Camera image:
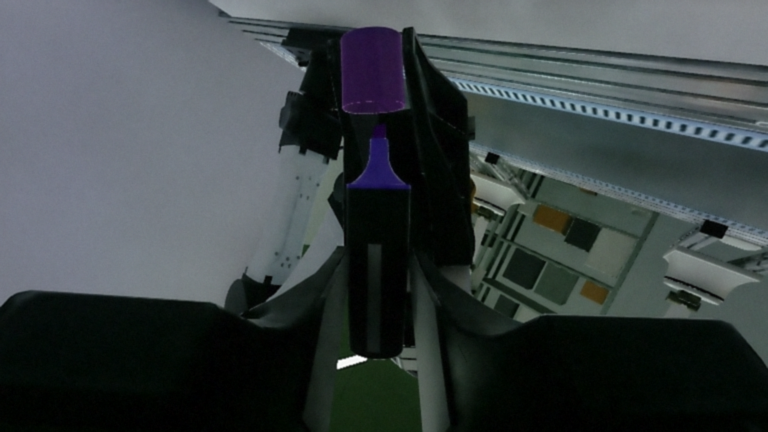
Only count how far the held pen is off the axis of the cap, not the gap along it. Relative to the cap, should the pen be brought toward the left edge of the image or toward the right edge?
It should be brought toward the left edge.
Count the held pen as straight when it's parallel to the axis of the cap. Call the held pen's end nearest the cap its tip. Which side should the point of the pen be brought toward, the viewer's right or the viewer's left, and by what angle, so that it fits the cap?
The viewer's left, 3°
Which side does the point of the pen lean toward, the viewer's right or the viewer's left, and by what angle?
The viewer's right, 3°
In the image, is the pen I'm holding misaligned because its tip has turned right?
Yes
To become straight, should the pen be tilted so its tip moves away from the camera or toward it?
It should be tilted so its tip moves away from the camera.
